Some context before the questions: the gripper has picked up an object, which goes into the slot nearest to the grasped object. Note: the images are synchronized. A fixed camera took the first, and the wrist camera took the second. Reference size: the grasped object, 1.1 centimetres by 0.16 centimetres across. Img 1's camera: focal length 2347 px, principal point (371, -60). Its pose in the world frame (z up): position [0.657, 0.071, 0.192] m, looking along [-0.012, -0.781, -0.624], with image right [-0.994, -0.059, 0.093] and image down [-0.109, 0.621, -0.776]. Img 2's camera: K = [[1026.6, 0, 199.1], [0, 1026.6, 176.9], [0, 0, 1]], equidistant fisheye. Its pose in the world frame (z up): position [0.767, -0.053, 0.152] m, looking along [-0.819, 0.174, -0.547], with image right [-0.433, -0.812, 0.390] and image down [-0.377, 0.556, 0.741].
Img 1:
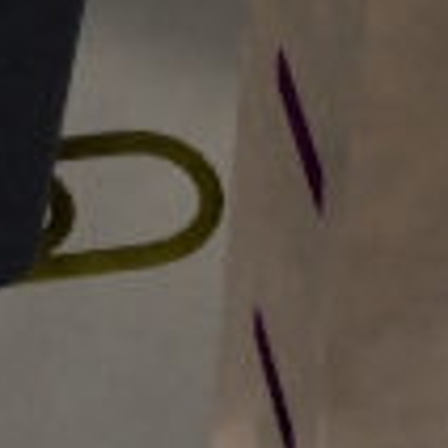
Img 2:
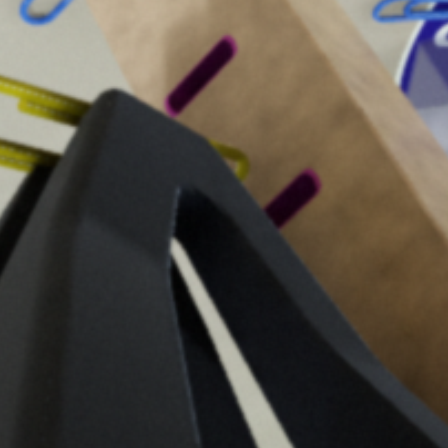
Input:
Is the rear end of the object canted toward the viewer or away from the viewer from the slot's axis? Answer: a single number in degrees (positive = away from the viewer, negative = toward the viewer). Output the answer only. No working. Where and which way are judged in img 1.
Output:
-1.1
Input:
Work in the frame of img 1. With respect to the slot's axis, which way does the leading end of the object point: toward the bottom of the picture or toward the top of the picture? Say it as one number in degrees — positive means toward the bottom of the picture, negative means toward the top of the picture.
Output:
-0.5
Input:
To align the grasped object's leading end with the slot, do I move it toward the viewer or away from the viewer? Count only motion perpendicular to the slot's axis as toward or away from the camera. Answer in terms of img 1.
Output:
toward
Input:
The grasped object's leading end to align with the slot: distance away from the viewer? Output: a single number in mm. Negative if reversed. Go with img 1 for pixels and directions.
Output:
-2.3
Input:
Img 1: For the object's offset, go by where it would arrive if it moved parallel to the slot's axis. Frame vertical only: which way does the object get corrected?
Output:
Toward the top
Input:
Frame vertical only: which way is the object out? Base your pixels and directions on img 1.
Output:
Toward the bottom
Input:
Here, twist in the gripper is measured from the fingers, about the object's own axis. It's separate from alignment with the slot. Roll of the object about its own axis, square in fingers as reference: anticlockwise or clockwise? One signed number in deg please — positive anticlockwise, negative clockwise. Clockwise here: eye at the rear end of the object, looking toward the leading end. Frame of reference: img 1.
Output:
-1.0
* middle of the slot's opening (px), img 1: (299, 127)
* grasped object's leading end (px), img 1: (221, 187)
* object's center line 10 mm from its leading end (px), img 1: (64, 206)
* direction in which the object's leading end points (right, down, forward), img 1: [0.96, -0.09, 0.26]
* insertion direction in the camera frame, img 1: [0.97, -0.08, 0.24]
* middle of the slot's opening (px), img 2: (277, 212)
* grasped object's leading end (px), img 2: (236, 185)
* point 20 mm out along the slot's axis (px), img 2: (167, 182)
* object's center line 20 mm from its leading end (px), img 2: (117, 154)
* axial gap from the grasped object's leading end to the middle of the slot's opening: 4.9 mm
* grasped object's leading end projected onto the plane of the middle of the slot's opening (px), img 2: (260, 192)
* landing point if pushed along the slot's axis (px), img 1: (297, 179)
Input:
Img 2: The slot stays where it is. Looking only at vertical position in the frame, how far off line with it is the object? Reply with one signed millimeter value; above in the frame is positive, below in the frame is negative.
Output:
+1.8 mm
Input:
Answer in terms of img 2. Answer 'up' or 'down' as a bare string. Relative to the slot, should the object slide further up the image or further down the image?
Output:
down
